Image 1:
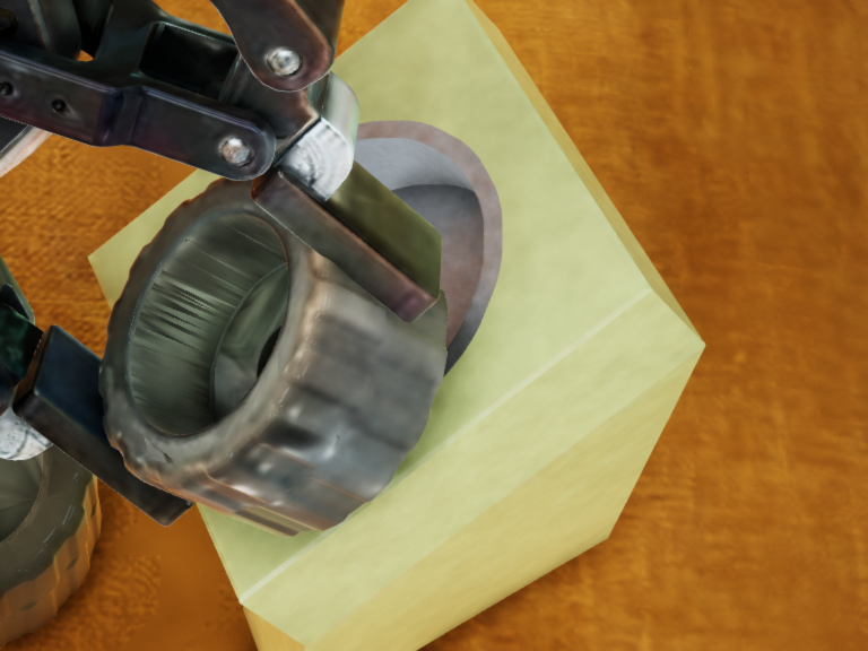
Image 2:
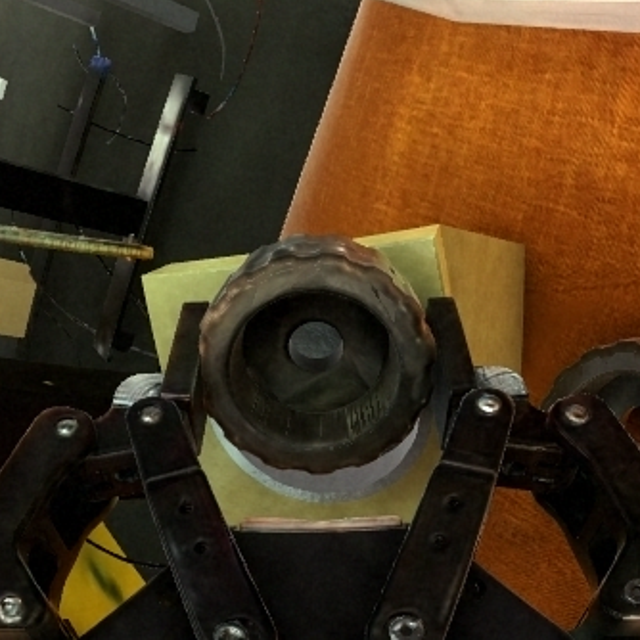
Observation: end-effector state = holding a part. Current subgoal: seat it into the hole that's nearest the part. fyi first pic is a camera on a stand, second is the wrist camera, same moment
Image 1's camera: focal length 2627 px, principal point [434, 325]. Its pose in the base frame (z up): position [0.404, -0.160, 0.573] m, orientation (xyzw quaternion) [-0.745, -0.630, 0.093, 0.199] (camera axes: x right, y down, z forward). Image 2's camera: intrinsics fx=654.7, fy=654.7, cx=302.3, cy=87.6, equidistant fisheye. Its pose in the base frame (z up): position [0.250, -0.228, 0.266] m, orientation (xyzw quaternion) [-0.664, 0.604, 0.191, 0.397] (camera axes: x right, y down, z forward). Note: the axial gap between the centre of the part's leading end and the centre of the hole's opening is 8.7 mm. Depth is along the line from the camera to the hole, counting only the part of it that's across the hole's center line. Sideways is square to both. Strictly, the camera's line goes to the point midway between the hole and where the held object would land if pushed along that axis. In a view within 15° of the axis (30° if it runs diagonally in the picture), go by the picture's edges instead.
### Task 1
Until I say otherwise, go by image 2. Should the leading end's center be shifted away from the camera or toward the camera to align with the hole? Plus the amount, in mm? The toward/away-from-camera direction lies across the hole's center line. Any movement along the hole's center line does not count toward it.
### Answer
24 mm away

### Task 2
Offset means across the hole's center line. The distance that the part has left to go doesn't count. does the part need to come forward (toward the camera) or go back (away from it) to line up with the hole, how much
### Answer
back, 24 mm

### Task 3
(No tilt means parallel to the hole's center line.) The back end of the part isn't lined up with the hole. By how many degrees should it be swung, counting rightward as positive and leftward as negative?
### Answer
-11.0°

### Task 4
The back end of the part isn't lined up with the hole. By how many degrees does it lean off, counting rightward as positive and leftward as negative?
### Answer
+11.0°
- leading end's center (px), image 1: [328, 378]
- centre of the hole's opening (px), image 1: [337, 283]
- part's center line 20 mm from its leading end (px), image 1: [249, 342]
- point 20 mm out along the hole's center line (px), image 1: [280, 234]
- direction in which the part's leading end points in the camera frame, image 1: [0.68, 0.34, 0.65]
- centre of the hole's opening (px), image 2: [314, 406]
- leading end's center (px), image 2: [316, 334]
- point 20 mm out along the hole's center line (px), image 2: [297, 433]
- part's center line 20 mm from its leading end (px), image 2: [315, 358]
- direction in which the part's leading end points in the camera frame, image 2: [0.04, 0.06, 1.00]
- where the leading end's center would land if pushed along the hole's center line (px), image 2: [323, 326]
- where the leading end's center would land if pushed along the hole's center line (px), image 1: [353, 399]

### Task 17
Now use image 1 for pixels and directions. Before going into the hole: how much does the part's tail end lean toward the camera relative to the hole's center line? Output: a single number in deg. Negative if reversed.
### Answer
-6.2

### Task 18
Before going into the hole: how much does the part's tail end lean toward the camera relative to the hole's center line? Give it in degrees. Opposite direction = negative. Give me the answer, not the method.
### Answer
-6.2

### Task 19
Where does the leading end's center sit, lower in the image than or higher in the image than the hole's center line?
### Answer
lower

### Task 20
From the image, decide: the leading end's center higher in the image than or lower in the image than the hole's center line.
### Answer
lower
